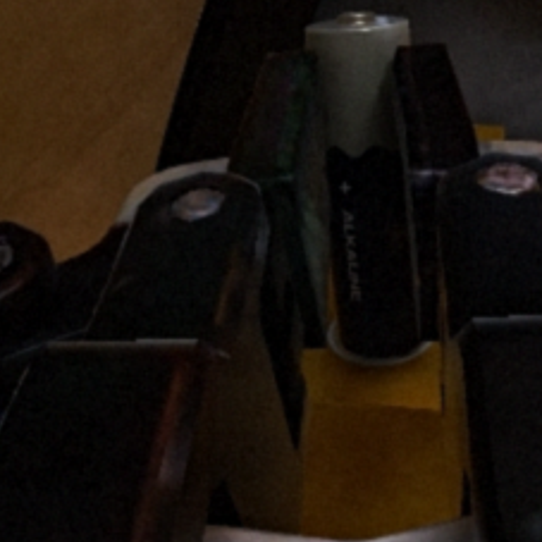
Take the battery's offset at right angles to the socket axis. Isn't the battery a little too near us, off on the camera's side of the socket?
Yes

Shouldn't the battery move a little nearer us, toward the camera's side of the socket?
No

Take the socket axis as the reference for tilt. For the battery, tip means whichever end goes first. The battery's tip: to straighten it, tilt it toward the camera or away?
Away, by 7°.

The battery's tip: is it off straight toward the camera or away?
Toward, by 7°.

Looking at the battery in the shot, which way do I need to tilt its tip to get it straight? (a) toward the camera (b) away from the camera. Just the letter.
b
